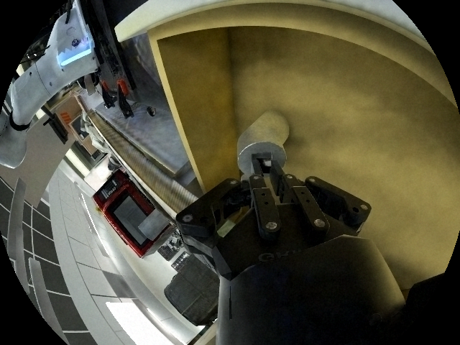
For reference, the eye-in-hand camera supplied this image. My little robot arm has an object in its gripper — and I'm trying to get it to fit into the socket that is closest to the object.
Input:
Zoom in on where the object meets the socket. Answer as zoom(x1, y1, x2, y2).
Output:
zoom(220, 120, 320, 220)
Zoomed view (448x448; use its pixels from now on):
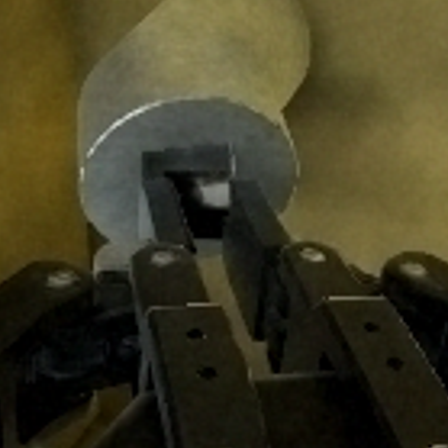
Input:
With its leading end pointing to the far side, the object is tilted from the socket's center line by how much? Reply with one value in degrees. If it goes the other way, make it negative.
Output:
4
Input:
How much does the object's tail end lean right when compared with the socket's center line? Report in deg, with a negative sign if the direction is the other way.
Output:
0
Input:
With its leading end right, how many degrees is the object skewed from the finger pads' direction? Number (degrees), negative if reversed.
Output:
2
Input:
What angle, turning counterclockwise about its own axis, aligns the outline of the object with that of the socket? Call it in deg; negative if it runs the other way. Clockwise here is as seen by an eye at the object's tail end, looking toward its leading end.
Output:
9
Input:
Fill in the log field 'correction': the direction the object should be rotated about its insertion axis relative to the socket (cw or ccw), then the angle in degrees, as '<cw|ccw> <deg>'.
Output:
ccw 9
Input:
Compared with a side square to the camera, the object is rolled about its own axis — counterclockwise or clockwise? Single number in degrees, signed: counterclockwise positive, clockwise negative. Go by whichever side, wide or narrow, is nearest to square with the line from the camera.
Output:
-14
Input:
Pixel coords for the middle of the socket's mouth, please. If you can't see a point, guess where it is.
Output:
(190, 188)
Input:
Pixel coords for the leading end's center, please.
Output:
(195, 204)
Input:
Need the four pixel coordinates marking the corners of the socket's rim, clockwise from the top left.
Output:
(140, 152), (235, 142), (235, 220), (148, 229)
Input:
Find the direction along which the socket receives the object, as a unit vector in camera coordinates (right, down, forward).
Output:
[0.02, -0.72, 0.69]
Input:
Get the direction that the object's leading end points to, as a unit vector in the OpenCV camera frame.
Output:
[0.05, -0.67, 0.74]
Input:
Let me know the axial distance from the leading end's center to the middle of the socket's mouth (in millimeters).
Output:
4.1
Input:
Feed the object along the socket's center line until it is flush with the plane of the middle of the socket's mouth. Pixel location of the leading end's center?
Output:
(193, 192)
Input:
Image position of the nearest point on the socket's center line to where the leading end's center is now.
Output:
(192, 199)
